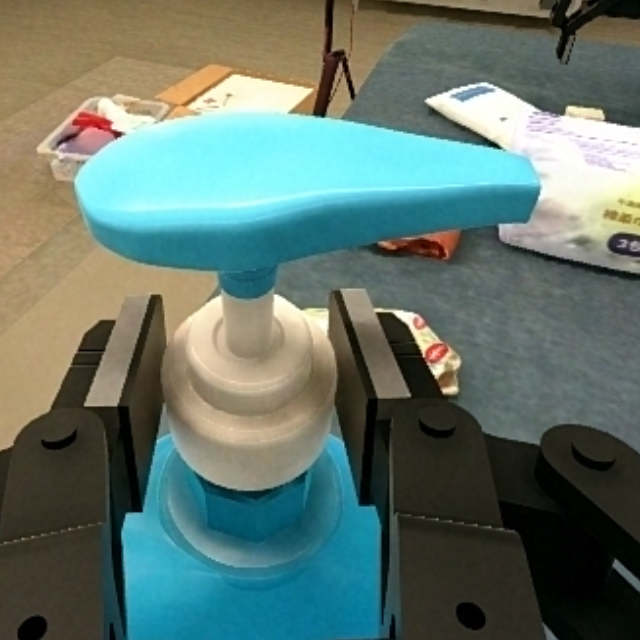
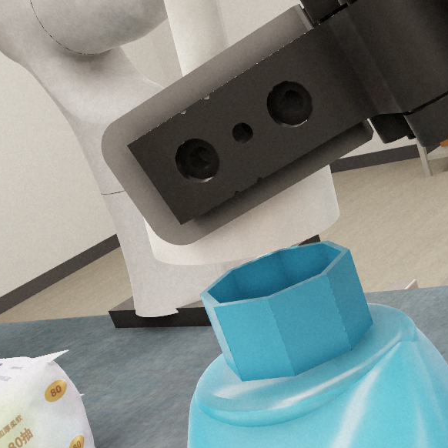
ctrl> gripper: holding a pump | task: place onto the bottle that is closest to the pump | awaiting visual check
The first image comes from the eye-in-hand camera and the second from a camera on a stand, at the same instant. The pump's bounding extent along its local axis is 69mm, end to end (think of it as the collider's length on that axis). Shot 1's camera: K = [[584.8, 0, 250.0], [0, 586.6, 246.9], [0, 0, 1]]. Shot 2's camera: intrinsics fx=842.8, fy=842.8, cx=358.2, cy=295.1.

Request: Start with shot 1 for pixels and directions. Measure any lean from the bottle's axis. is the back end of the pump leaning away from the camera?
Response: no
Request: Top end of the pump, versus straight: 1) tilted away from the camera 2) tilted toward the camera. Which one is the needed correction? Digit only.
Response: 1
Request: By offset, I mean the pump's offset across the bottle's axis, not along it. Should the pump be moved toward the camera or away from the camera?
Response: toward the camera
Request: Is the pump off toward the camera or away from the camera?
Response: away from the camera
